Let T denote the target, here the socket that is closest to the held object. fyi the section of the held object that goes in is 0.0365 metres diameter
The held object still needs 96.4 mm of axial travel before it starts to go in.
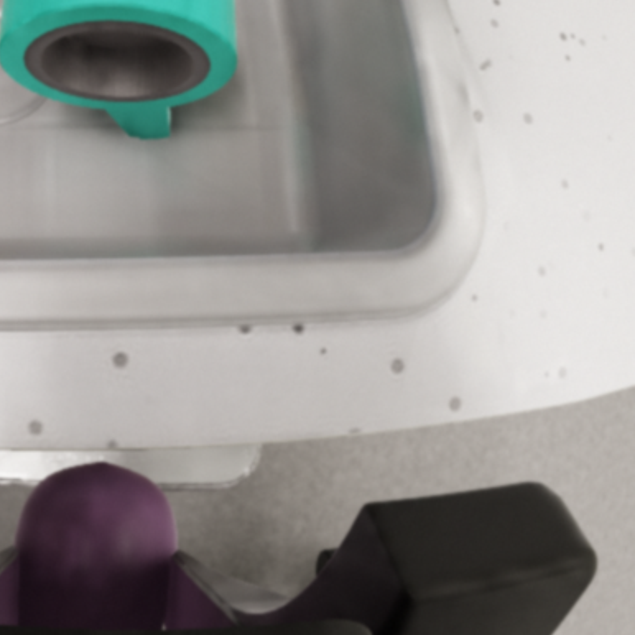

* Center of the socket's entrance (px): [116, 66]
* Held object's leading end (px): [103, 461]
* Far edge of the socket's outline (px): [116, 96]
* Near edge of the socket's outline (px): [117, 29]
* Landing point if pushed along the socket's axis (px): [123, 69]
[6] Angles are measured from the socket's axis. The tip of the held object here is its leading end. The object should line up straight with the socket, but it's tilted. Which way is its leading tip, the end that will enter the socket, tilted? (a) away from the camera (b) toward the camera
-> a
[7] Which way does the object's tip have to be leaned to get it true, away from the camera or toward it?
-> Toward
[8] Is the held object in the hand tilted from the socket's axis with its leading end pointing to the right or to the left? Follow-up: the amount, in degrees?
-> Right, 1°
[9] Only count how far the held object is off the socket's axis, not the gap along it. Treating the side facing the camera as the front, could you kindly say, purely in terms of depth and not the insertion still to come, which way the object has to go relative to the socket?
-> Toward the front
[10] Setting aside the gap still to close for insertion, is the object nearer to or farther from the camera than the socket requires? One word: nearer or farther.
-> farther
